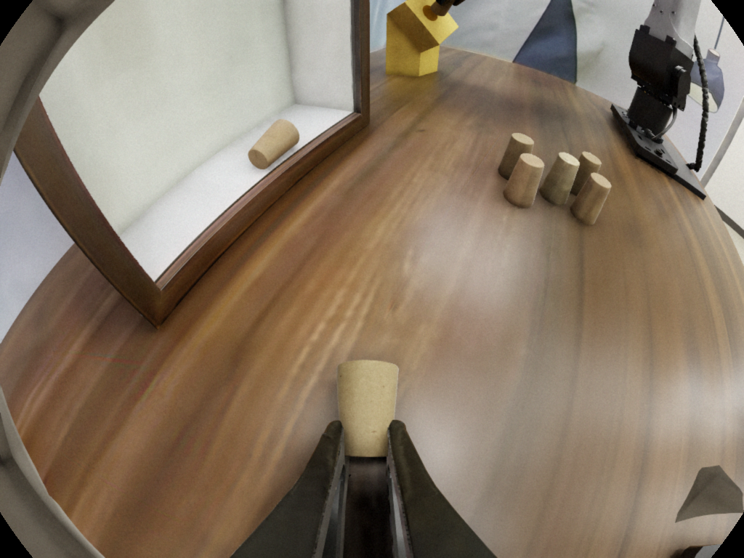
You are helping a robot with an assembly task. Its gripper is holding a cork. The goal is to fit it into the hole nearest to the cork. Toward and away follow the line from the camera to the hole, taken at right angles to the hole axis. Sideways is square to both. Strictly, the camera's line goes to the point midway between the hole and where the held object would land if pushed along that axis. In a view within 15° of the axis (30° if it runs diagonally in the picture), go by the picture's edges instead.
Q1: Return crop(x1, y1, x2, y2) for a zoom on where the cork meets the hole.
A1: crop(390, 0, 490, 100)
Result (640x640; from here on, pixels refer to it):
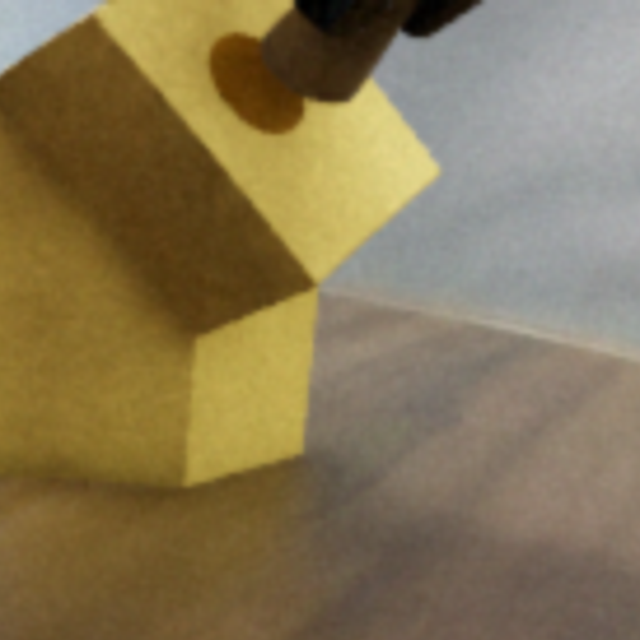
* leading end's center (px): (310, 65)
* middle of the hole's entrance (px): (257, 83)
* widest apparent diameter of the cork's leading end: 110 px
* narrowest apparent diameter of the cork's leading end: 63 px
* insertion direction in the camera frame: [-0.52, -0.27, 0.81]
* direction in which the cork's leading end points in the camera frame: [-0.26, -0.13, 0.96]
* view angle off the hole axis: 51.3°
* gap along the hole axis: 11 mm
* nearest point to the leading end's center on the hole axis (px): (295, 63)
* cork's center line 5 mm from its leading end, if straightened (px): (328, 56)
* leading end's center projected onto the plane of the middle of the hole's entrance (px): (272, 84)
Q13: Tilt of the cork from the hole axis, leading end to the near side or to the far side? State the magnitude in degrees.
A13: far side, 4.8°
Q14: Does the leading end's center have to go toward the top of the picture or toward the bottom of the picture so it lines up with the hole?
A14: up
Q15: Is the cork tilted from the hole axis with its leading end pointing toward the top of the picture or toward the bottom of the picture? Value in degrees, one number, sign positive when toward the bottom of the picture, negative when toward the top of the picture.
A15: 18.2
